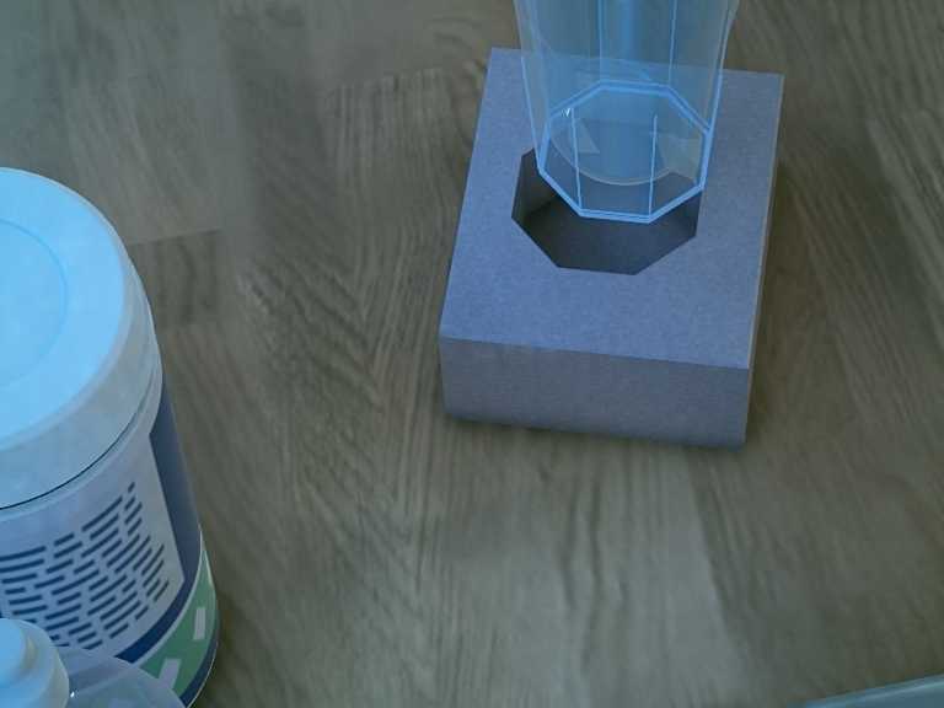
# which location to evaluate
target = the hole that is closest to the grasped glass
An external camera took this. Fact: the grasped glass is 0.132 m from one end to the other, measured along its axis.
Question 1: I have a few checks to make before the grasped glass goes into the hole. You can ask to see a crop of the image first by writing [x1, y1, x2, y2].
[370, 0, 780, 410]
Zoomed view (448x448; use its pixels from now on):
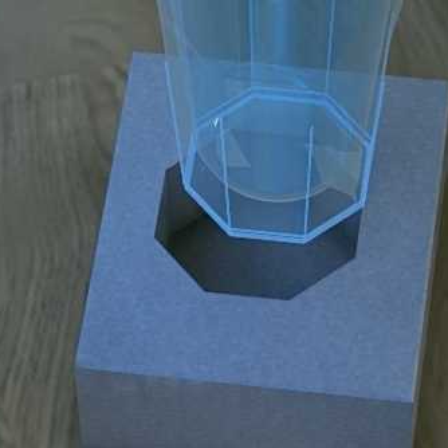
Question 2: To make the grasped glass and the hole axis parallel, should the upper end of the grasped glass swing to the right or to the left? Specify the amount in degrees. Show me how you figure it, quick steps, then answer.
Lower end at (278, 169)
50 mm back along its center line: (279, 71)
If it were straight, that would be at (278, 72)
The difference has a component of 1.3 px to the right
At about 3.27 px/mm, that's 1.3 / 3.27 = 0.4 mm
Its upper end leans asin(0.4 / 50) = 0° that way
=> 0°
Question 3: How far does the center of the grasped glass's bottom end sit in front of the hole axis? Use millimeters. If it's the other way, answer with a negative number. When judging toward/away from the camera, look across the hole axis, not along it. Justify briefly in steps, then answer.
Lower end at (278, 169), hole at (259, 213)
Gap along the axis ≈ 3.0 mm
Pushed straight in, it lands at (278, 174)
Its miss has a component of 38.3 px away from the viewer
Scale that way ≈ 2.54 px/mm
Offset = 38.3 / 2.54 = 15.1 mm
=> -15.1
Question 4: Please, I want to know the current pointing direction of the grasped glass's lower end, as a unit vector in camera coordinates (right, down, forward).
[0.03, 0.55, 0.83]
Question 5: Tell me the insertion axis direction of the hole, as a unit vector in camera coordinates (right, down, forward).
[0.04, 0.54, 0.84]
